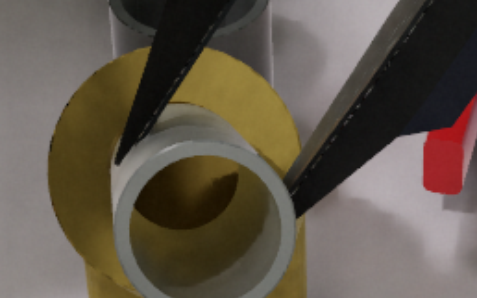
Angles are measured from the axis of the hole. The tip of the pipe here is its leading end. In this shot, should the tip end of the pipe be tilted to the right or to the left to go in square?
It should be tilted to the right.
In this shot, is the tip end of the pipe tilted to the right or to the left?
It's tilted to the left.
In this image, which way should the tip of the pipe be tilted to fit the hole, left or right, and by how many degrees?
Right, 5.7 degrees
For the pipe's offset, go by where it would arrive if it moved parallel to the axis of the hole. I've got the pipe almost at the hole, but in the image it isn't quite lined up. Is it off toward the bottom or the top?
bottom
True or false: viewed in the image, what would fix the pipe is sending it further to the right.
False
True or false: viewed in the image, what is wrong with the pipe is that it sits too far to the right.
True
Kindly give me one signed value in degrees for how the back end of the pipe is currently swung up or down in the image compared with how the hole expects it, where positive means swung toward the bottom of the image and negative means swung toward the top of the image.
+11.1°
